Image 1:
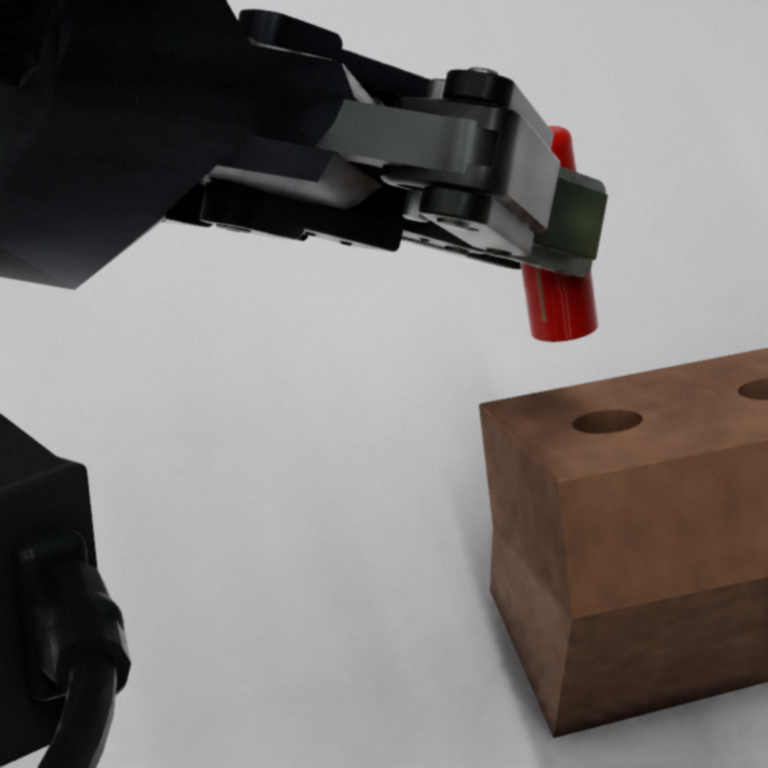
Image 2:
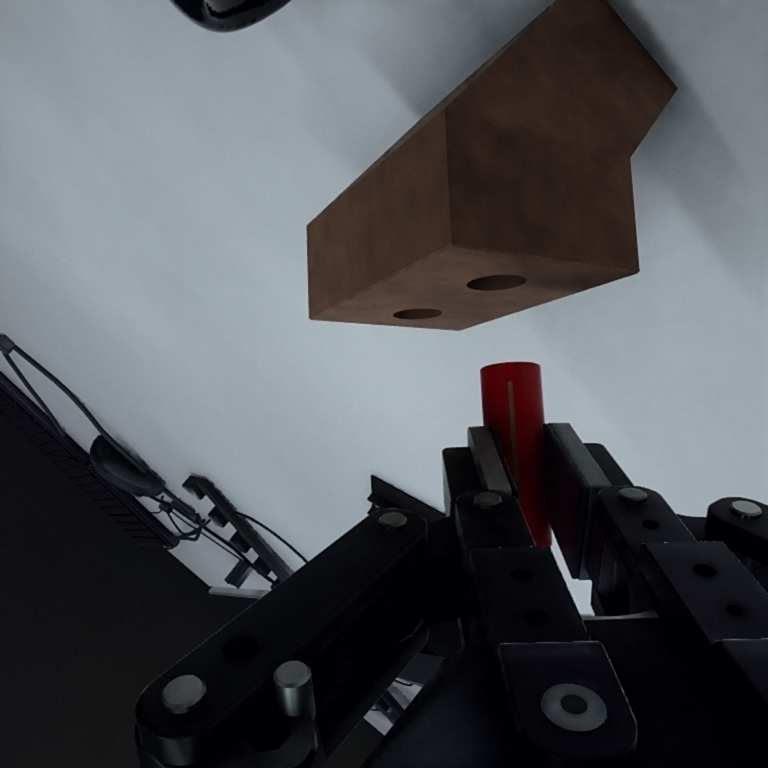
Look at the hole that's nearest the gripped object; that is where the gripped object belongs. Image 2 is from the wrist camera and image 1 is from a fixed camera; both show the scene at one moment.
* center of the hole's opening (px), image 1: (607, 421)
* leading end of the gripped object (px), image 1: (564, 330)
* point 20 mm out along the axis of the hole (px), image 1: (599, 339)
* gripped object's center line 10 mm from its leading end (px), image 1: (558, 288)
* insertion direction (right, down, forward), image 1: [0.12, 0.95, 0.29]
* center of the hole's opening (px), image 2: (496, 283)
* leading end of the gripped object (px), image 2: (510, 367)
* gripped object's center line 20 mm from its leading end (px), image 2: (515, 444)
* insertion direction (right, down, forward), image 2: [-0.04, -0.99, 0.11]
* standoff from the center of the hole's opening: 25.2 mm
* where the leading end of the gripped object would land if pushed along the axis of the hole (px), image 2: (504, 272)
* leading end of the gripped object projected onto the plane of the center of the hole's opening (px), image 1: (575, 435)
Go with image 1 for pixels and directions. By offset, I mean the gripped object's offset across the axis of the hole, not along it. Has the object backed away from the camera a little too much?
No
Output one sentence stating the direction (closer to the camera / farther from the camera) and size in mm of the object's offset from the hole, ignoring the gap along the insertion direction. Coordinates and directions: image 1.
The object is 7.6 mm closer to the camera.
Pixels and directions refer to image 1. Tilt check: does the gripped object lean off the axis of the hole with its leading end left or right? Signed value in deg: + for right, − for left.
2
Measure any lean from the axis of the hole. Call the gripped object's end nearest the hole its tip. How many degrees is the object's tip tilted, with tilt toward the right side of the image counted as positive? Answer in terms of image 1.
2°
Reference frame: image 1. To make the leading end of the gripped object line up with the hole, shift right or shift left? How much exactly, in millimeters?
7.6 mm right
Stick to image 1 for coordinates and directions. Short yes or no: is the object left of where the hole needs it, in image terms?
Yes
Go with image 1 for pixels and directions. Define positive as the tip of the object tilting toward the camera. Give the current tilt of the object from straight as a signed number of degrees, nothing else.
-3
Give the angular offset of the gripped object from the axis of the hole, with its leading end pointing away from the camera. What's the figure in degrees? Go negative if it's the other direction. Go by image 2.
3
